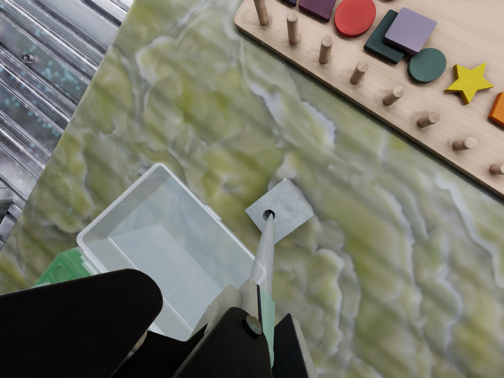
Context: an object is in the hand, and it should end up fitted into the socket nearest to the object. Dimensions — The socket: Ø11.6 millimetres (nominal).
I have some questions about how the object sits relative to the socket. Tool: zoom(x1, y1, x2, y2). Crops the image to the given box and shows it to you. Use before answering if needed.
zoom(220, 160, 320, 260)
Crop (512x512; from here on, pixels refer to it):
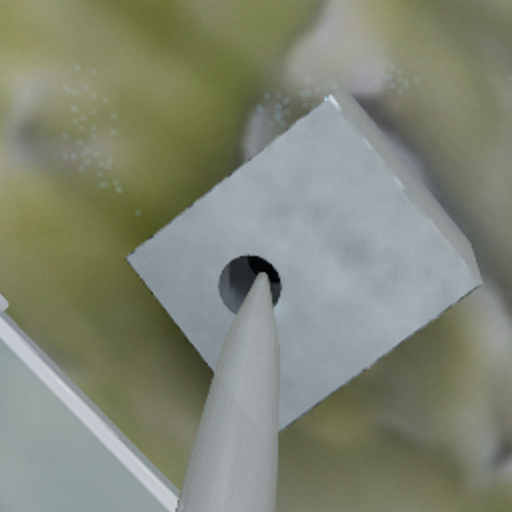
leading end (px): [262, 277]
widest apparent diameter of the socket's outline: 64 px
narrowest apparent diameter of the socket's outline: 62 px
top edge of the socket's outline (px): [249, 254]
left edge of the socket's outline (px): [218, 285]
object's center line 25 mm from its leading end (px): [255, 323]
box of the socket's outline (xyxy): [218, 254, 281, 318]
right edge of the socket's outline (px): [281, 287]

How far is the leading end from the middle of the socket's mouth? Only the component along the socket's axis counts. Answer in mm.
Hard to tell from nearly end-on: roughly 0 to 14 mm. A look from the side would help.
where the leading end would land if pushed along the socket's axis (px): [266, 272]
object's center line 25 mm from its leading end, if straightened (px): [242, 302]
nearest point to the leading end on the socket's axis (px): [245, 291]

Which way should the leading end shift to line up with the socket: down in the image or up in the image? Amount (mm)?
2.6 mm down

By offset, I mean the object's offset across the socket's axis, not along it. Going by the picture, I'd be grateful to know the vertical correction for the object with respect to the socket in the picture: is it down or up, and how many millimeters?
Down, 2.6 mm

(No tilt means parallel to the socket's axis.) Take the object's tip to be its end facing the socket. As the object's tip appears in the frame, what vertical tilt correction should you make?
Tip tilted down

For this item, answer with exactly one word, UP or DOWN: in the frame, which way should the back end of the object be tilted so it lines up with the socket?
UP

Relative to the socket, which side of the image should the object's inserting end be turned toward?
Right

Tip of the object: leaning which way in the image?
Left
